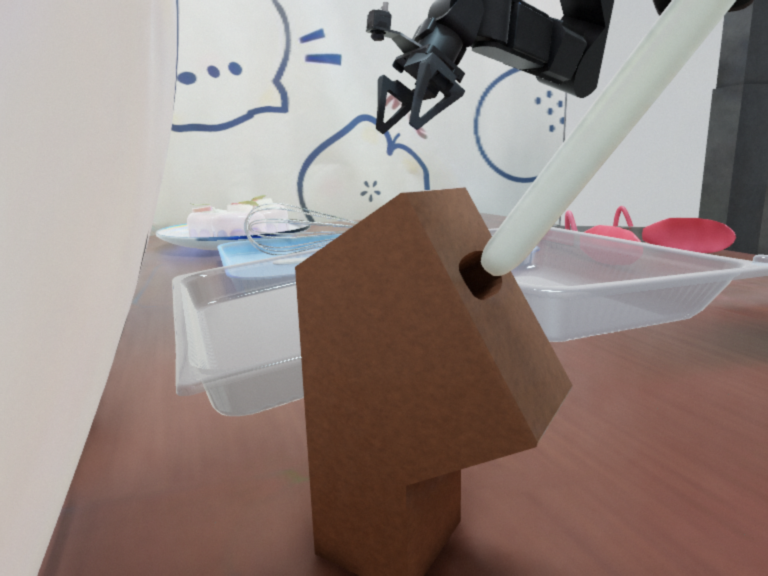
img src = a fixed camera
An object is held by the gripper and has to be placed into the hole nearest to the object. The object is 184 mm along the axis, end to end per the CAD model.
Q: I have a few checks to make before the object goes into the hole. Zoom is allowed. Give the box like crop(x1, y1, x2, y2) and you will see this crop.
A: crop(320, 30, 710, 420)
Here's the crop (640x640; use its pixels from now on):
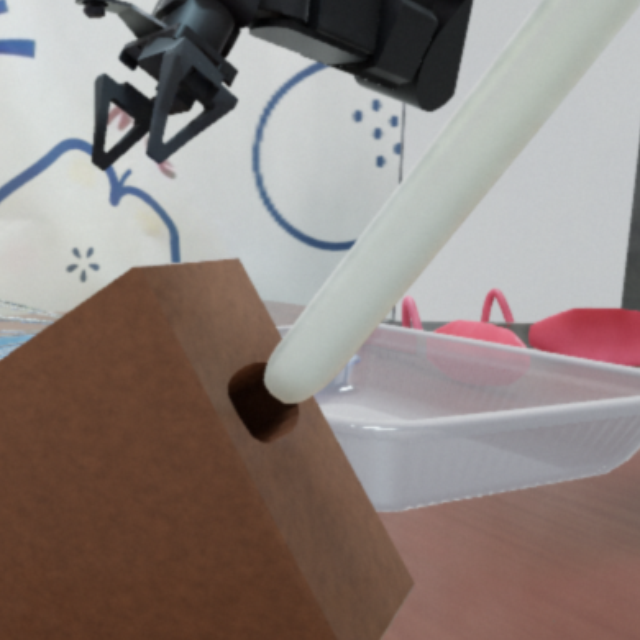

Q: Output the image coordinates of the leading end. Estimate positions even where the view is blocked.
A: [280, 394]

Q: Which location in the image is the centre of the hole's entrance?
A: [265, 401]

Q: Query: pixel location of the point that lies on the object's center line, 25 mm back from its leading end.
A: [398, 243]

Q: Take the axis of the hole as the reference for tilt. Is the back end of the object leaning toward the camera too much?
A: Yes

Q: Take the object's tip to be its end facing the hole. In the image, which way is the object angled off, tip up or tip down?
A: Tip down

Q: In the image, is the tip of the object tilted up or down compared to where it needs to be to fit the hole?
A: down

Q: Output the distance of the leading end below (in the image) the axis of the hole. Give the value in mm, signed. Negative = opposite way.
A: +0.2

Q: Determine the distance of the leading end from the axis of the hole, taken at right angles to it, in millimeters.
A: 1.9
